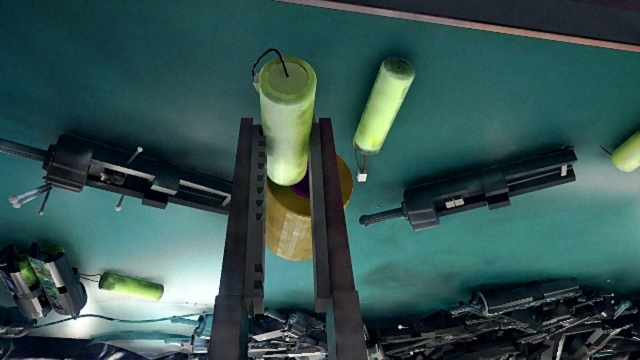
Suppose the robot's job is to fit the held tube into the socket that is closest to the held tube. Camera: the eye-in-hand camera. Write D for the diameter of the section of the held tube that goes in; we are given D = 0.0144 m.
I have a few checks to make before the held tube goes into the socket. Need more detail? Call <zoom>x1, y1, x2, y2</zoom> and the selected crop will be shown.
<zoom>130, 40, 340, 250</zoom>
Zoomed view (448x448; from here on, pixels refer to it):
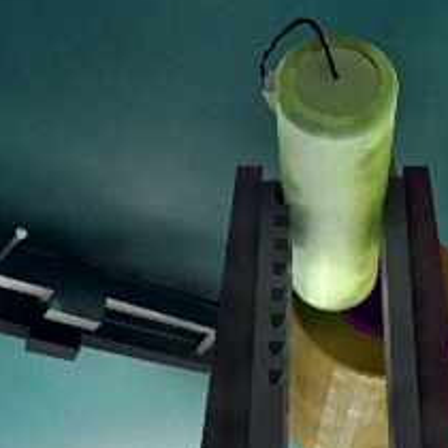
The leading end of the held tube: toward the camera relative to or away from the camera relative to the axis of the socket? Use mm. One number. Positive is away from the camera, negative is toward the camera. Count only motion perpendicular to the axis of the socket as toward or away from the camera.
-1.8
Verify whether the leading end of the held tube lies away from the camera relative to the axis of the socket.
No
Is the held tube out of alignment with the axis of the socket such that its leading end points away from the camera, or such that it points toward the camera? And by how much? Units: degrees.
Away, 10°
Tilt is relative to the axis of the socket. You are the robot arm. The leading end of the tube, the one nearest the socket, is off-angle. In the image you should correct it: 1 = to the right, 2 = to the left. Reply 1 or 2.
2
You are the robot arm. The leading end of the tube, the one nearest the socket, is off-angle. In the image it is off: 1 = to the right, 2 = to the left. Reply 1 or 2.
1
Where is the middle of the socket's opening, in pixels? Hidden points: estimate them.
x=385, y=294
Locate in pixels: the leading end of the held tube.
x=333, y=274
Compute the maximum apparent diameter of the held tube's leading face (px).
87 px
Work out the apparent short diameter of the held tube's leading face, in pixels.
77 px
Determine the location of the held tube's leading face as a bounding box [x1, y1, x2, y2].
[289, 236, 376, 313]
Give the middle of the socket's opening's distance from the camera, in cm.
15.9 cm
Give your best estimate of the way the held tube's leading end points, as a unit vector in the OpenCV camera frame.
[-0.08, 0.42, 0.91]
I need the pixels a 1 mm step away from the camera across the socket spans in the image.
4.7
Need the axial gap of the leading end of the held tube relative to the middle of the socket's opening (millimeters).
4.4 mm
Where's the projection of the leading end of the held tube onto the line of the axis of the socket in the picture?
x=389, y=279
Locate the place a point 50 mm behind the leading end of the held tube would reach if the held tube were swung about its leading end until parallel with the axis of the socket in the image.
x=382, y=42
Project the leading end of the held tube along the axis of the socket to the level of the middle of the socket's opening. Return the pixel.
x=330, y=288
